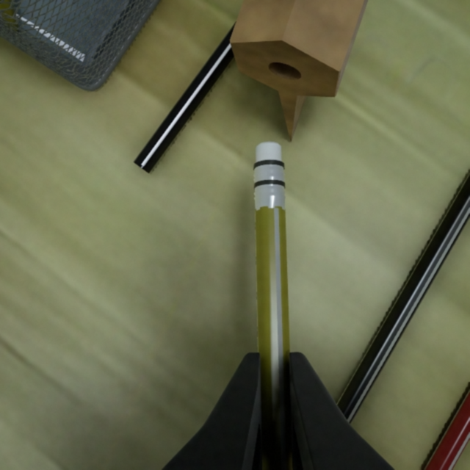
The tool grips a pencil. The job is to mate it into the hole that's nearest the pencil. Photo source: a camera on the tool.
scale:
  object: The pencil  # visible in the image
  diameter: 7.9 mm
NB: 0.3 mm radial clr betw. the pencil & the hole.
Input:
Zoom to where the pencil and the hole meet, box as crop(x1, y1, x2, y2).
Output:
crop(130, 0, 410, 280)
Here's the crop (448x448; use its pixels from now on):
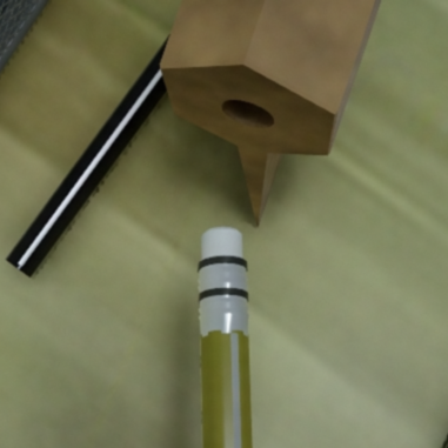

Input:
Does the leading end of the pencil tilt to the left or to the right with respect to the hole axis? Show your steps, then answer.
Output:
Leading end at (221, 232)
30 mm back along its center line: (226, 417)
If it were straight, that would be at (161, 409)
The difference has a component of 62.9 px to the right
At about 6.37 px/mm, that's 62.9 / 6.37 = 9.9 mm
Its rear end leans asin(9.9 / 30) = 19° that way, so its leading end points to the left
Final answer: Left

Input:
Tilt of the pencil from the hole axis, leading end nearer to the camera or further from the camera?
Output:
Further

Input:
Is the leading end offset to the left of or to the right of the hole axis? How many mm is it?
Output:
Right, 2.2 mm

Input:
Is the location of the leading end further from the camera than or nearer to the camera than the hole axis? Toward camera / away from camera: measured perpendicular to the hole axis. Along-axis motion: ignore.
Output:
Further

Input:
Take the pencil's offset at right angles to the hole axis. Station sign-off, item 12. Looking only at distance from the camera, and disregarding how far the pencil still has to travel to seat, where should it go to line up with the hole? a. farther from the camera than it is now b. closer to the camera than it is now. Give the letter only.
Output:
b
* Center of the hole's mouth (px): (247, 114)
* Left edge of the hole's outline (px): (221, 105)
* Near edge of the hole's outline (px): (251, 103)
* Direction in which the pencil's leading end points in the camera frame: [-0.01, -0.98, 0.18]
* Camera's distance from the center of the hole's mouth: 12.2 cm
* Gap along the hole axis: 17.8 mm
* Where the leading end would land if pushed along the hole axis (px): (256, 129)
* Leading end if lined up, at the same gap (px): (211, 221)
